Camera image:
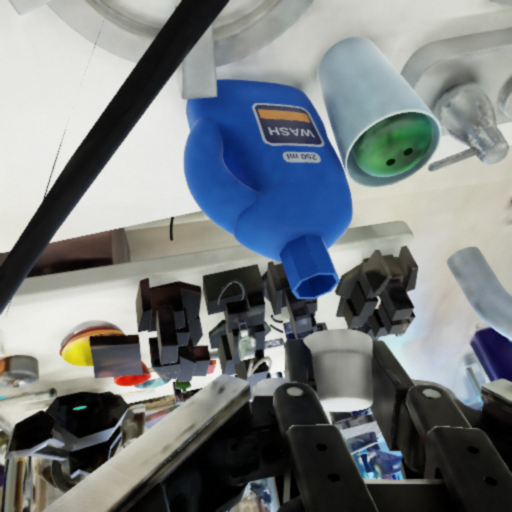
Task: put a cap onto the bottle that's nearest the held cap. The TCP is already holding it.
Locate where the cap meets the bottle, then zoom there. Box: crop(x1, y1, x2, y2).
crop(200, 240, 410, 450)
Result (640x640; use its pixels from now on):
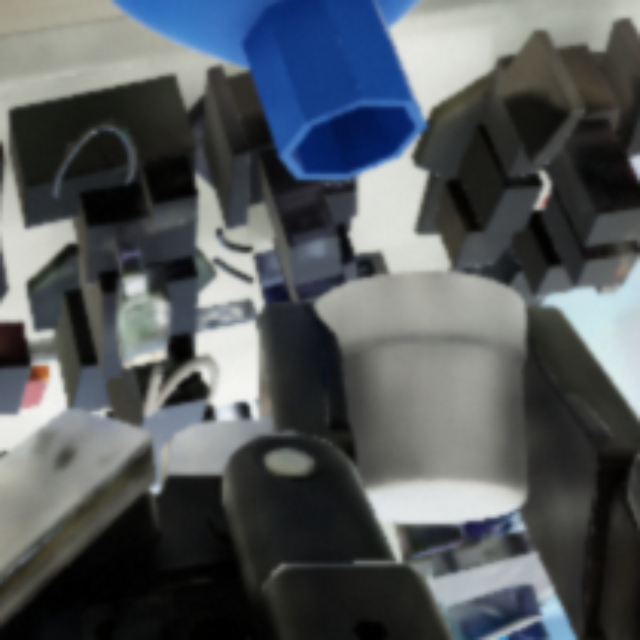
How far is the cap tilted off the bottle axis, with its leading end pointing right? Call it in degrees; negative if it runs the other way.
+15
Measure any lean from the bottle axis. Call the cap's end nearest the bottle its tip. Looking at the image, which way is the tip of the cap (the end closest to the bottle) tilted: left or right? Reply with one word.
right
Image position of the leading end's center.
x=416, y=309
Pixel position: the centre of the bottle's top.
x=353, y=141
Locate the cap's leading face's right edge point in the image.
x=524, y=301
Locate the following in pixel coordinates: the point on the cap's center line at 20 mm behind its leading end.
x=429, y=477
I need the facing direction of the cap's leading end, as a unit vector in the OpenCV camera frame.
[0.03, -0.85, 0.52]
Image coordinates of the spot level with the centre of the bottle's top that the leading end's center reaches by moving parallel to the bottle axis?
x=355, y=141
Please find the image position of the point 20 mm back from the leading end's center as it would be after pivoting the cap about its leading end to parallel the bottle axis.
x=475, y=470
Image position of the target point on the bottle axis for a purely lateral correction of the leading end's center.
x=415, y=309
